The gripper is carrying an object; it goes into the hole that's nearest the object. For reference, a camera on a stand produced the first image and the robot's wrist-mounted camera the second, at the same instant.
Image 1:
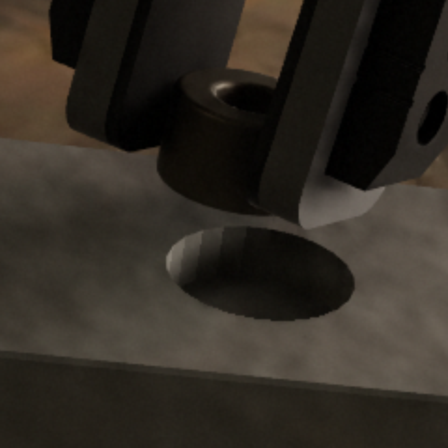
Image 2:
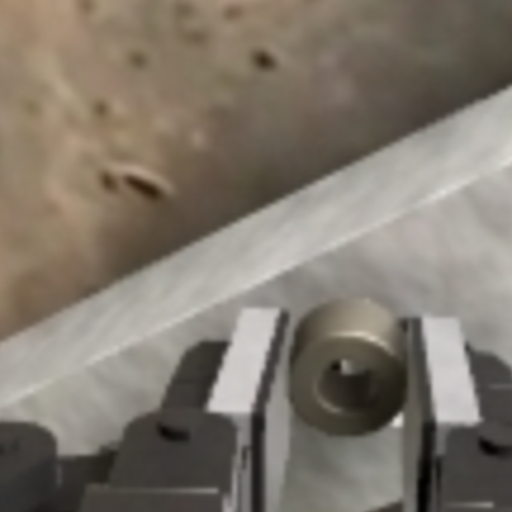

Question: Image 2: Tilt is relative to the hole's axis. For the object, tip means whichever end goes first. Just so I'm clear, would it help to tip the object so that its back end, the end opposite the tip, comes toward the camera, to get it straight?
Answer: No

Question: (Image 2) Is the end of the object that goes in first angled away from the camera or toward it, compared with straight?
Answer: away

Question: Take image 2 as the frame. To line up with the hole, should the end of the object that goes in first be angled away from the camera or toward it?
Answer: toward

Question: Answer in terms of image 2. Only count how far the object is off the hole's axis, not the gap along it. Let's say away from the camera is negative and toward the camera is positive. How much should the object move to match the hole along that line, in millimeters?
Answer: -8 mm

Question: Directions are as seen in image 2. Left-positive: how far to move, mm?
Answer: -9 mm
